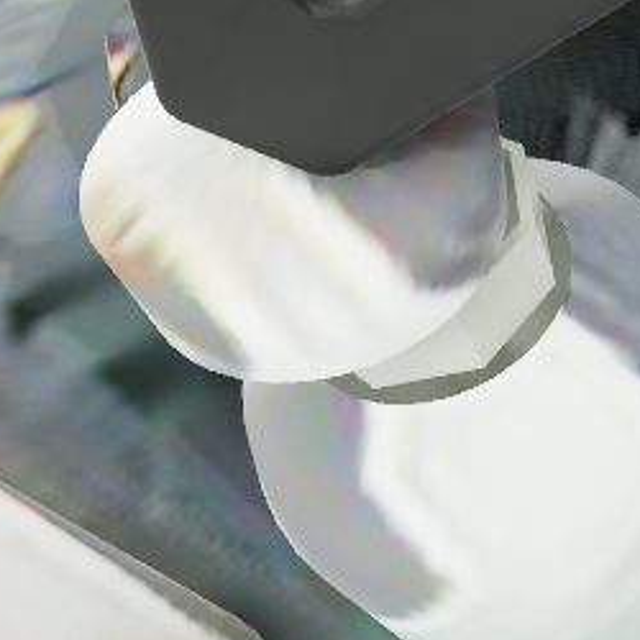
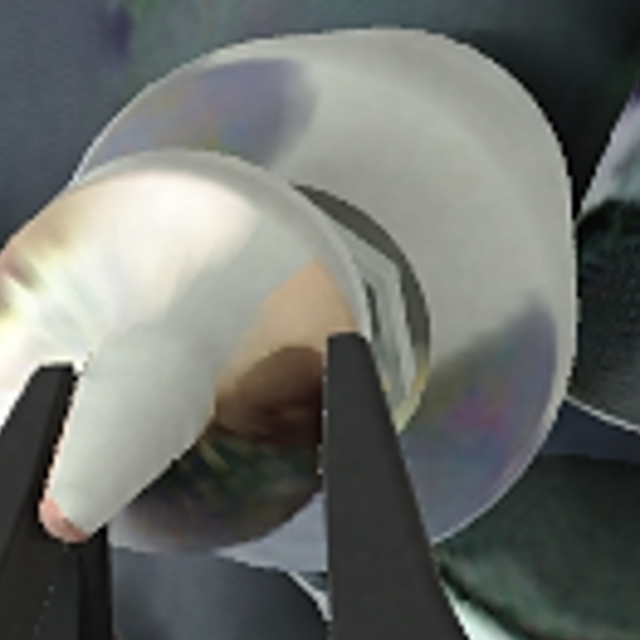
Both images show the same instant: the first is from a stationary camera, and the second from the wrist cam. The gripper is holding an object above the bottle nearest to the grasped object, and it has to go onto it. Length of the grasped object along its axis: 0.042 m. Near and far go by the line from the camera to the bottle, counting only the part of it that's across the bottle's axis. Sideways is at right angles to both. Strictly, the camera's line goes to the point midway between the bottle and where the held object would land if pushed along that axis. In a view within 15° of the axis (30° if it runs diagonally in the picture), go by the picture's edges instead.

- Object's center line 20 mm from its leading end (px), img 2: [139, 403]
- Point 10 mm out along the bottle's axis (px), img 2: [239, 381]
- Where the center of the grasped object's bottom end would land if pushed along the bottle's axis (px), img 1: [345, 259]
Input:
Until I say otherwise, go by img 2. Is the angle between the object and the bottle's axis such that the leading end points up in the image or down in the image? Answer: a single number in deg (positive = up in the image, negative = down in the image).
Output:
9
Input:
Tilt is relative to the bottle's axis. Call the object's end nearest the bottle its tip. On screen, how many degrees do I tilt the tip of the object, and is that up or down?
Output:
9°, down
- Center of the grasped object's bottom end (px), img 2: [189, 324]
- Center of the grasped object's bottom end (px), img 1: [323, 223]
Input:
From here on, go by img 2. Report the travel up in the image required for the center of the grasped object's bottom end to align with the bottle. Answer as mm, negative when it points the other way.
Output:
-4.6
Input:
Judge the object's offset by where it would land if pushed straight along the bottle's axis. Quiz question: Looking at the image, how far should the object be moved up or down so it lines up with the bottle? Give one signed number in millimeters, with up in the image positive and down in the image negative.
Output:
-4.6 mm
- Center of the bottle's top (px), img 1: [396, 213]
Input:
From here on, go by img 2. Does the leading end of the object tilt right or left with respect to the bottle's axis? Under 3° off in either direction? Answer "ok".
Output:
ok
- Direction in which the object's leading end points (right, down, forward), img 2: [0.17, -0.21, 0.96]
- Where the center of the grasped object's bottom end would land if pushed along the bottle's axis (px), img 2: [201, 313]
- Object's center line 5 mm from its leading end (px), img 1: [309, 188]
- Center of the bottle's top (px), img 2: [258, 358]
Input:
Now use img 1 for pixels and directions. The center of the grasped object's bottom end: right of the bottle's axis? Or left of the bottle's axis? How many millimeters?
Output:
7.1 mm left
